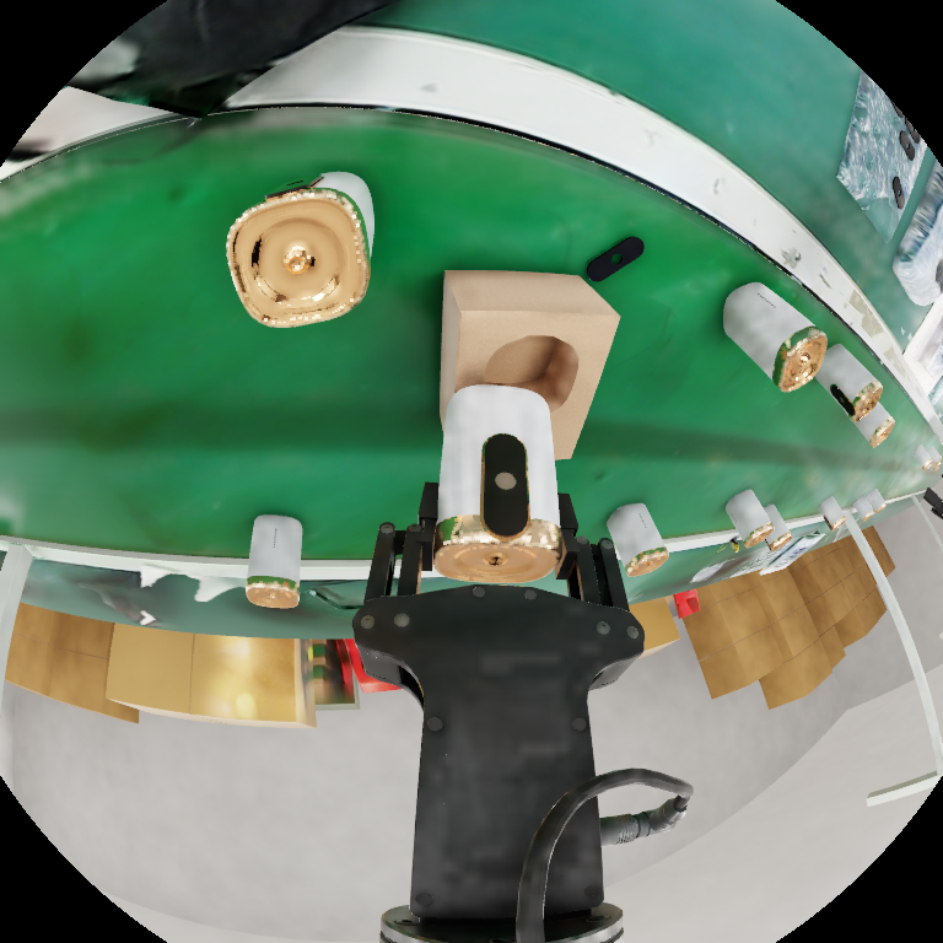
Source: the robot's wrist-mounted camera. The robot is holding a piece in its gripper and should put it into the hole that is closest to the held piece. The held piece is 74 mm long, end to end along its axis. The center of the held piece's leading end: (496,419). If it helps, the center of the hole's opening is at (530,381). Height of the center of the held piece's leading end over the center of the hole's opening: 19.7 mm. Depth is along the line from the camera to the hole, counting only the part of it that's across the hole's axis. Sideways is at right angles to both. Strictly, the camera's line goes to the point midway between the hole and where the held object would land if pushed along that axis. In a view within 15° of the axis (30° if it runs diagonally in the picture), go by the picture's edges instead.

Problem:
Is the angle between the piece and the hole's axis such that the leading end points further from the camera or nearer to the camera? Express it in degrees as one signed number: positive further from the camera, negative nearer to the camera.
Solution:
-2
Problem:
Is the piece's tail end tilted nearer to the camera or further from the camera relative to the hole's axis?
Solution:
Further
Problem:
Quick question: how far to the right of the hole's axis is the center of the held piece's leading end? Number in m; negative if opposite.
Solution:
-0.0236
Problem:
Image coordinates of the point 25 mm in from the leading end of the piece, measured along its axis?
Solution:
(496,461)
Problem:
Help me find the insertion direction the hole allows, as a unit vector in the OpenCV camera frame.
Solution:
[-0.18, -0.76, 0.63]
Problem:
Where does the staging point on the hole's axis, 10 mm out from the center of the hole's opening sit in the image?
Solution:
(536,392)
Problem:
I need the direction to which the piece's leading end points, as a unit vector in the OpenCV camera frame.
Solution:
[0.04, -0.84, 0.54]
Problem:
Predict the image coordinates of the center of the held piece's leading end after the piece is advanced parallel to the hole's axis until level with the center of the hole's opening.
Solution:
(487,394)
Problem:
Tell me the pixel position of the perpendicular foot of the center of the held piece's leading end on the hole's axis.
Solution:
(542,405)
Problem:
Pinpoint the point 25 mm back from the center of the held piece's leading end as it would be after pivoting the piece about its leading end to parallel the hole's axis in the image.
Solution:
(509,456)
